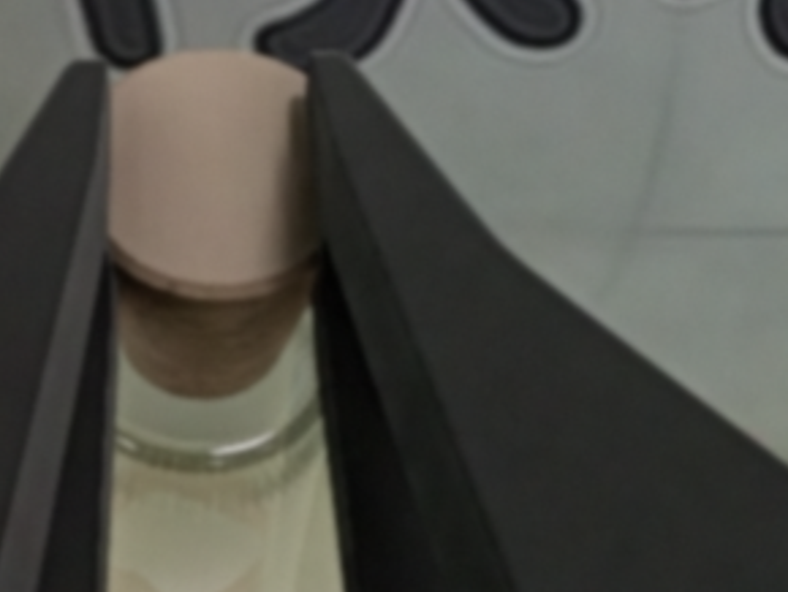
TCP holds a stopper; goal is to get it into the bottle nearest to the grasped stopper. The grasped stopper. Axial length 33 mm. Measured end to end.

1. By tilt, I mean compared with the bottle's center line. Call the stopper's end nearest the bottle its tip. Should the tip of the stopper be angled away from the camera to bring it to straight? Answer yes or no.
no
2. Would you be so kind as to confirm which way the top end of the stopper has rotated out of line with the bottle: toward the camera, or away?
Toward
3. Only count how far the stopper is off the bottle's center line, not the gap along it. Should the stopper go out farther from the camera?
No
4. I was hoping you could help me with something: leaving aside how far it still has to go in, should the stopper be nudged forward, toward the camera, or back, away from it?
forward
